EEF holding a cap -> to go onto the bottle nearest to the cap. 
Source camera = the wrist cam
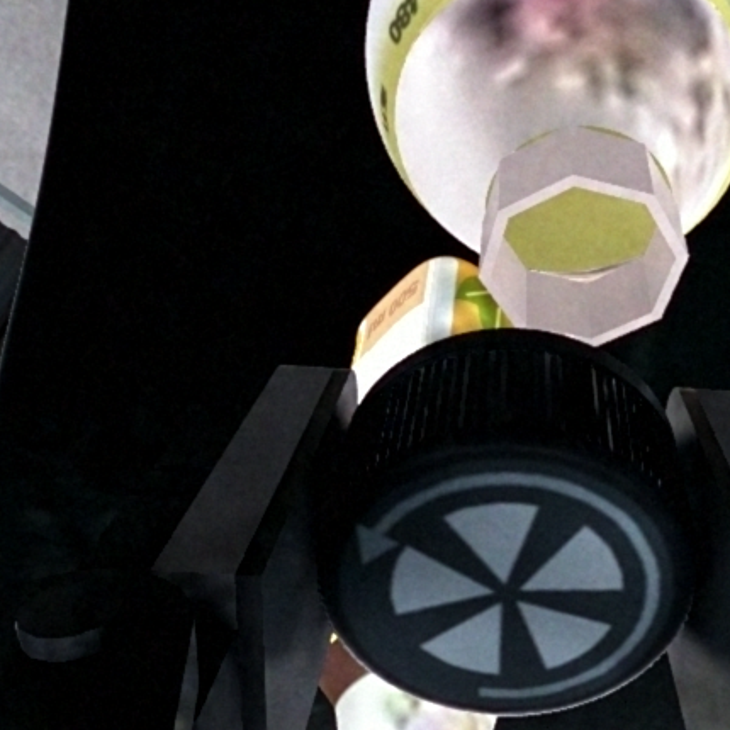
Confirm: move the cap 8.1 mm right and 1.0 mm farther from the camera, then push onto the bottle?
Not yet. Tilt the cap's tail end 10 degrees farther from the camera, pivoting on its leading end. Then make that move, and slide it straight on.
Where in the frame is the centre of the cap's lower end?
[511, 472]
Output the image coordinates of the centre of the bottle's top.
[583, 267]
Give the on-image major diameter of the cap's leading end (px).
333 px
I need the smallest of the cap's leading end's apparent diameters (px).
267 px
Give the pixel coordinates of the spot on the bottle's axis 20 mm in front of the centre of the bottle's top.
[590, 374]
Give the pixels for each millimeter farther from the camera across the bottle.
6.7
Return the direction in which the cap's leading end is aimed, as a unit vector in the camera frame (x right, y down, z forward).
[-0.03, -0.51, 0.86]
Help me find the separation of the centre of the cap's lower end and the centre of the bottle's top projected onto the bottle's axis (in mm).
35.2 mm
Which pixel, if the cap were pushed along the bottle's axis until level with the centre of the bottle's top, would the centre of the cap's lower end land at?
[517, 261]
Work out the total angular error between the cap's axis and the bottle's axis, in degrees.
10 degrees
